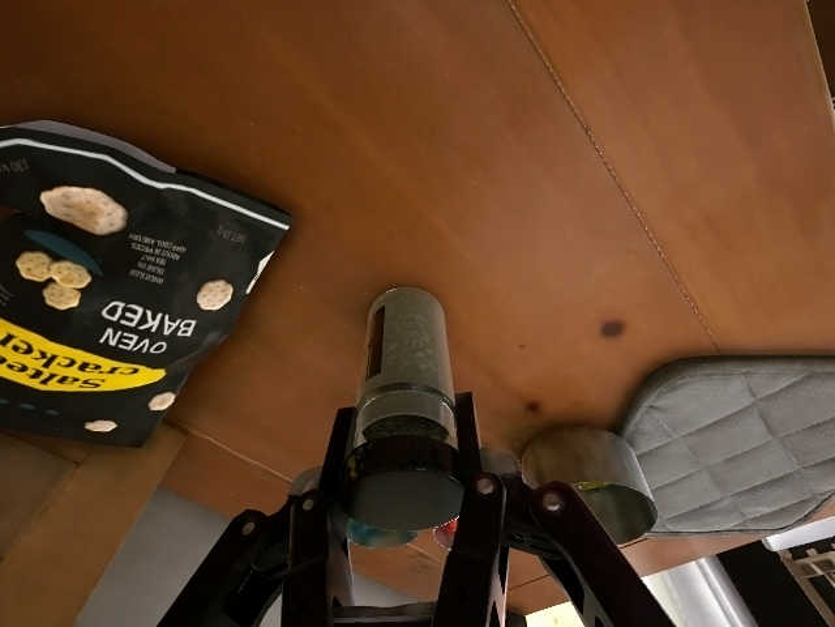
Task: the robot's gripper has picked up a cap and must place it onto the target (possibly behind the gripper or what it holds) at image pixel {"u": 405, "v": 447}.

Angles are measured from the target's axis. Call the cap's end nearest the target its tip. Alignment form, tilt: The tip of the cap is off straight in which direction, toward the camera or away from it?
The tip is off straight by 4.4° toward the camera.

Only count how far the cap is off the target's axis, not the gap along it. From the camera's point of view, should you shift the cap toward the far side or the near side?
The far side
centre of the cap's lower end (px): (405, 469)
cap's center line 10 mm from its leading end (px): (404, 497)
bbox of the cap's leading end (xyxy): [343, 433, 466, 499]
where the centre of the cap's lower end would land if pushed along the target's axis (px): (405, 442)
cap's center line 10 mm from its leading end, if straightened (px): (404, 496)
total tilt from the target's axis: 4.4°
